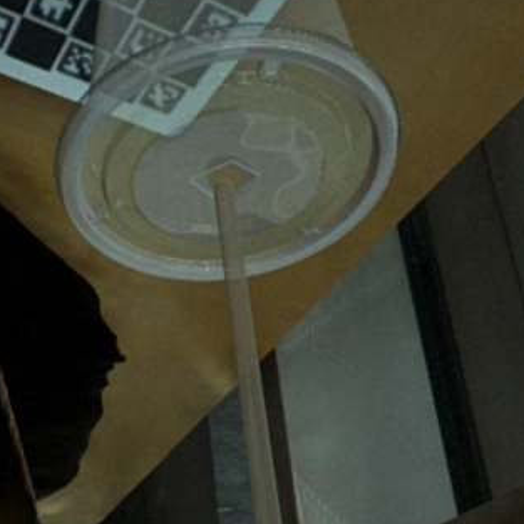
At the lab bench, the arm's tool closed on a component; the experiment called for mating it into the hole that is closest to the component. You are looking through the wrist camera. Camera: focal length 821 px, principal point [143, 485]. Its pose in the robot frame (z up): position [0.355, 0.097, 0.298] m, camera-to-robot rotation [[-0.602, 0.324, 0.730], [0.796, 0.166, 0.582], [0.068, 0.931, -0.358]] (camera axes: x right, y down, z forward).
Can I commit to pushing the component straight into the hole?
No. Tilt the component's rear end 10.5° further from the camera, pivoting on its leading end. Then slide it straight in.
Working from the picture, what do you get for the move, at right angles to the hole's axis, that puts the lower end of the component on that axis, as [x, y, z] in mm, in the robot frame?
[0.2, 0.1, 0.0]
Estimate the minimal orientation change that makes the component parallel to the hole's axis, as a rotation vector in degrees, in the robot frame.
[-8, 7, 0]
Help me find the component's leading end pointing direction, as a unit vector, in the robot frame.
[0.13, 0.13, -0.98]
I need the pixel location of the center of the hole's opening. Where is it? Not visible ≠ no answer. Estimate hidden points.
[222, 184]
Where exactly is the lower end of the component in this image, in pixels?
[223, 187]
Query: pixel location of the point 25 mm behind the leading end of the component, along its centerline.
[231, 245]
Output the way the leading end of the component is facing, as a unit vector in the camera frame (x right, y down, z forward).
[-0.04, -0.85, 0.52]
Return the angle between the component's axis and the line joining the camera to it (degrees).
39.3
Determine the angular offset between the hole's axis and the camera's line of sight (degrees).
49.6
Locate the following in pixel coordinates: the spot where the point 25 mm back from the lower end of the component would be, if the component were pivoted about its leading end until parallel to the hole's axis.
[232, 256]
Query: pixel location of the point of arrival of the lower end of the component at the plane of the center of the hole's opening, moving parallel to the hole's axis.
[222, 183]
